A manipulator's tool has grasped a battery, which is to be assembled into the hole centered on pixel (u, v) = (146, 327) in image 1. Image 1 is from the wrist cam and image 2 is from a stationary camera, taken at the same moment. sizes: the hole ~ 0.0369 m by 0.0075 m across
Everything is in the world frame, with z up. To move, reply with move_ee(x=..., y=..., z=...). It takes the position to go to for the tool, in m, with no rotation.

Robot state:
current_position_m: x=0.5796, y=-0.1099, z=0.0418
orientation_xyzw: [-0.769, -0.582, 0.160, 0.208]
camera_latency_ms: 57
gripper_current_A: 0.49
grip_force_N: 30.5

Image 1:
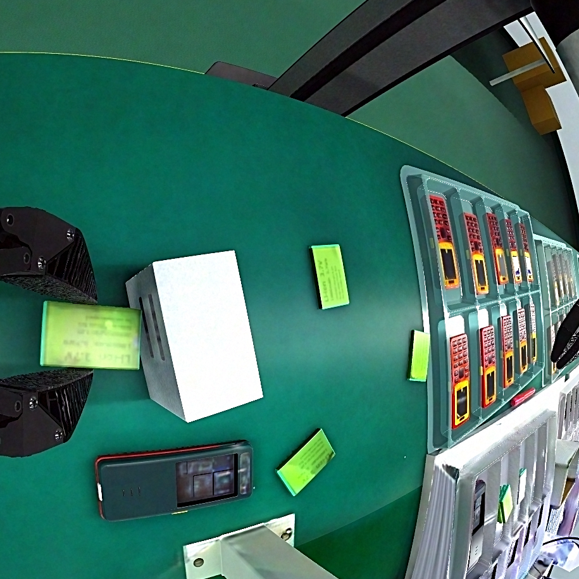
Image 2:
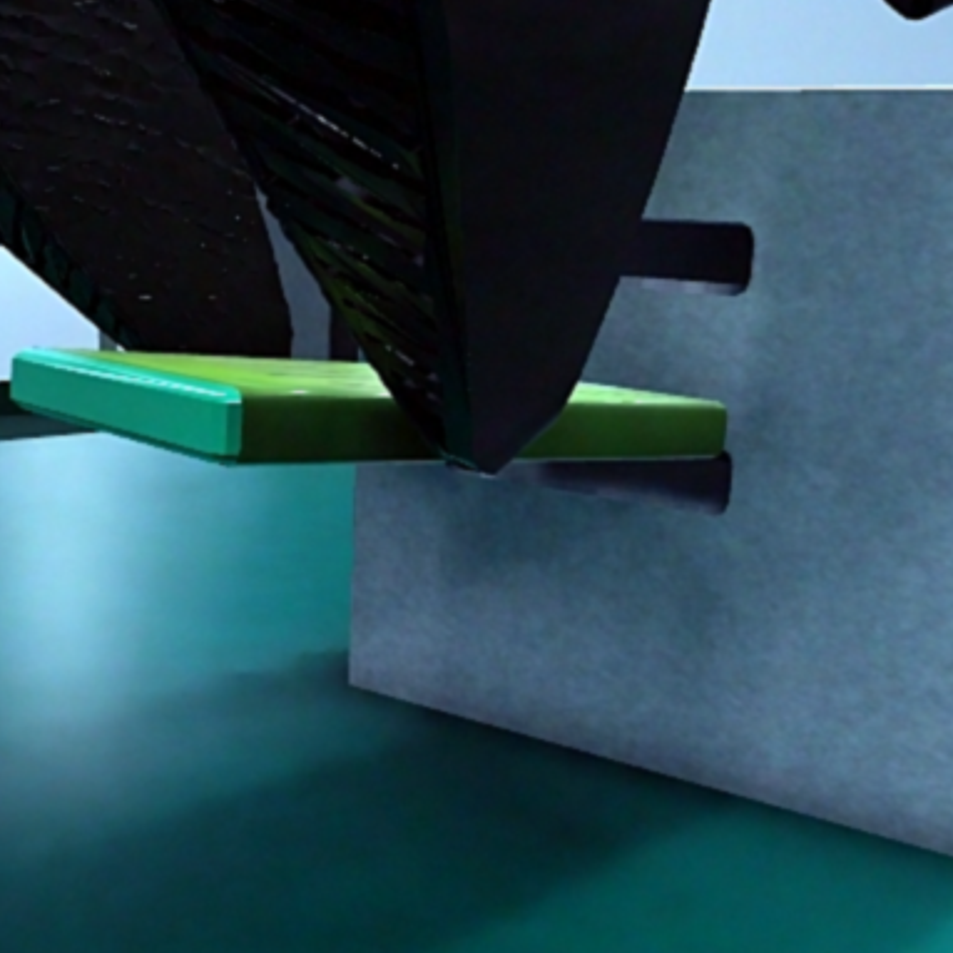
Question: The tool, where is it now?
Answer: x=0.5796, y=-0.1099, z=0.0418

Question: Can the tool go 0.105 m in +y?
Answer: move_ee(x=0.5796, y=-0.0049, z=0.0418)
